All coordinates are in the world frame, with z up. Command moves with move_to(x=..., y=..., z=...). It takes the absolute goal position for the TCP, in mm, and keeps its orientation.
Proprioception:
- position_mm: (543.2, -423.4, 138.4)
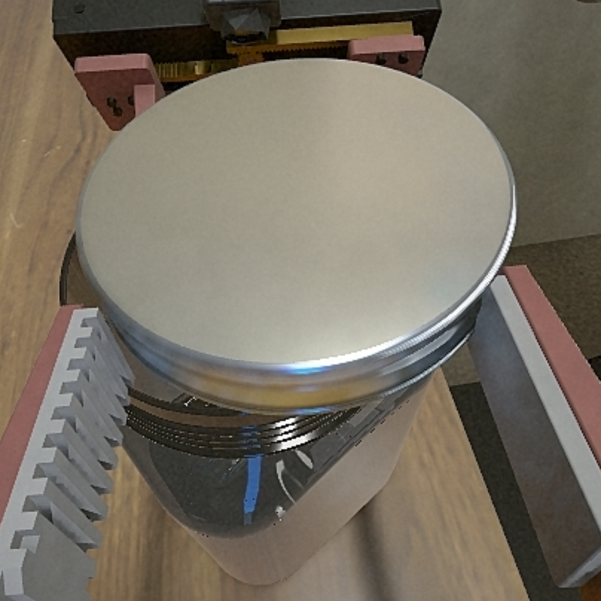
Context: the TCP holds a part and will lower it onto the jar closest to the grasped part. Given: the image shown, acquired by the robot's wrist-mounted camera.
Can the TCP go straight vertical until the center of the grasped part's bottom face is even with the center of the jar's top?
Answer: move_to(x=543.2, y=-423.4, z=134.5)
